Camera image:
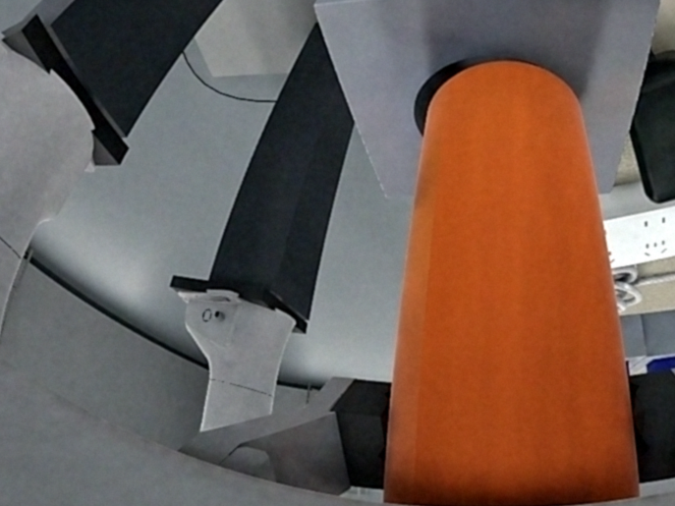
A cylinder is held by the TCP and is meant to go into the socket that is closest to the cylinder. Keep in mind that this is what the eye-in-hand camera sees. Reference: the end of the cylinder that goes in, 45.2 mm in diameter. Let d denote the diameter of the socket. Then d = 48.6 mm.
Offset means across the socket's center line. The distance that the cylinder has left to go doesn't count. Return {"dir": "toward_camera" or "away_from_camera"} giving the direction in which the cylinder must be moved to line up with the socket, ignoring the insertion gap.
{"dir": "away_from_camera"}
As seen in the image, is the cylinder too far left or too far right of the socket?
Too far right
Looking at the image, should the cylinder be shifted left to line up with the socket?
Yes
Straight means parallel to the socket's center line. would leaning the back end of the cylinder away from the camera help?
yes
